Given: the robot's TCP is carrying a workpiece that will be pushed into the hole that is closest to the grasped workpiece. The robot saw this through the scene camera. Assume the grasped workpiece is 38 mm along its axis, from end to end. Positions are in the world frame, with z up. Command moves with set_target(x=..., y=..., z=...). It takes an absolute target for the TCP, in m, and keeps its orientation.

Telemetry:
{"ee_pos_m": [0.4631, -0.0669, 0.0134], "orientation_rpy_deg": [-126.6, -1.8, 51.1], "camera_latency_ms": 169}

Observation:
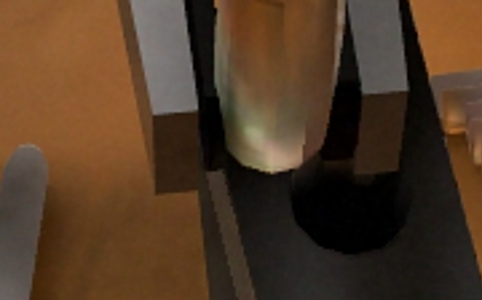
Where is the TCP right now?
[0.4631, -0.0669, 0.0134]

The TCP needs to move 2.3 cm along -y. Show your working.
Now at [0.4631, -0.0669, 0.0134]
Move by [0.0000, -0.0230, 0.0000]
x: 0.4631 + 0.0000 = 0.4631
y: -0.0669 - 0.0230 = -0.0899
z: 0.0134 + 0.0000 = 0.0134
Answer: set_target(x=0.4631, y=-0.0899, z=0.0134)

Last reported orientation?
[-126.6, -1.8, 51.1]
